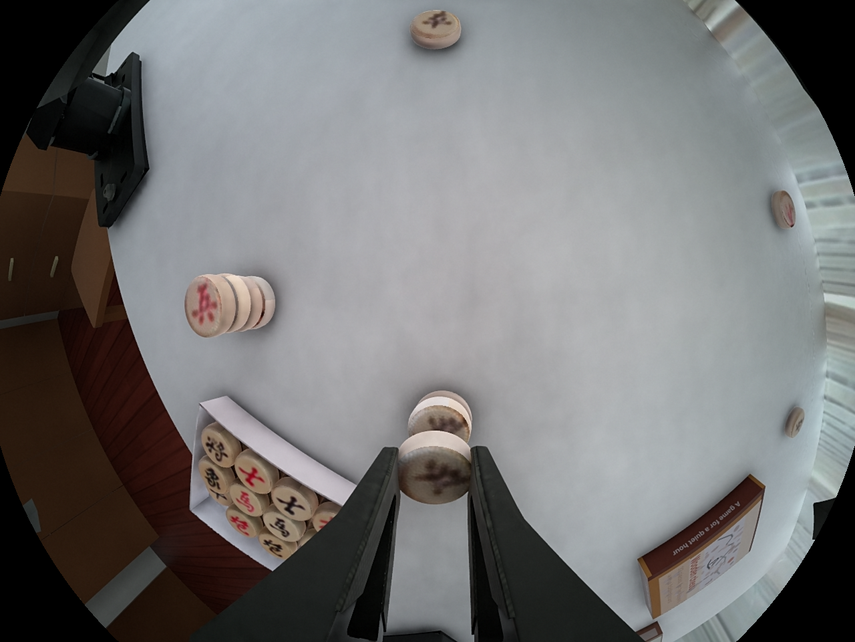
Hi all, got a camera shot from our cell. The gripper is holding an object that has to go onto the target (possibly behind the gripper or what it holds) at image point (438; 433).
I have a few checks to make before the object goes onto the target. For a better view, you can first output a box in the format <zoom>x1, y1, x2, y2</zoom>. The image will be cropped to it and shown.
<zoom>360, 360, 500, 500</zoom>
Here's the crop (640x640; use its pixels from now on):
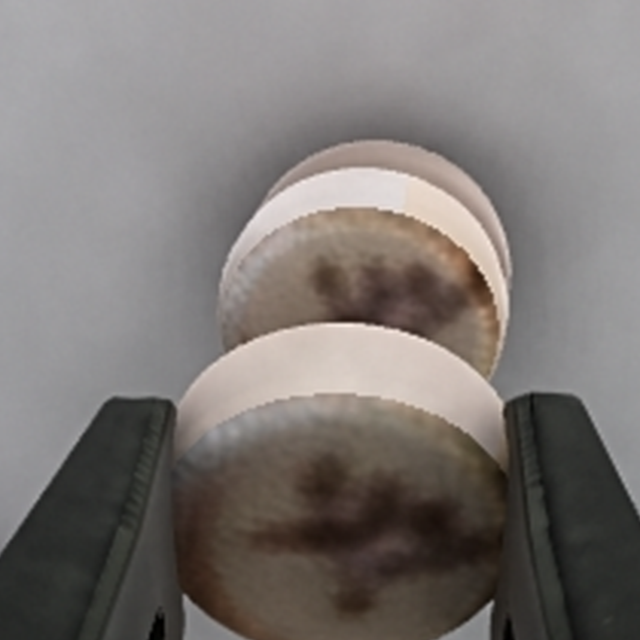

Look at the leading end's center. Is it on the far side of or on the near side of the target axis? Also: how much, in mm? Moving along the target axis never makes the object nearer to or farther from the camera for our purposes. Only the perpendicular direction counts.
Near side, 2 mm

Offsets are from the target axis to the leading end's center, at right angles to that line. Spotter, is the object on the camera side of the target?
Yes

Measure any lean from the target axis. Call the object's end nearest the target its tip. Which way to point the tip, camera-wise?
Away from the camera.

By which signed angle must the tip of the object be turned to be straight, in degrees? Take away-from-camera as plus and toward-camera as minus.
+3°
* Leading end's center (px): (342, 457)
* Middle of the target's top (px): (358, 335)
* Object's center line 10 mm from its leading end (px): (338, 542)
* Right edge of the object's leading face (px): (514, 472)
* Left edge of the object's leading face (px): (168, 436)
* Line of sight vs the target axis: 29°
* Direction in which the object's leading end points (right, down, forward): [0.05, -0.20, 0.98]
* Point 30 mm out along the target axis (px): (328, 531)
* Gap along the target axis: 23 mm
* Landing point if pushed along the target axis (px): (362, 319)
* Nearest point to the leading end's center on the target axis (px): (337, 475)
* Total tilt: 5°
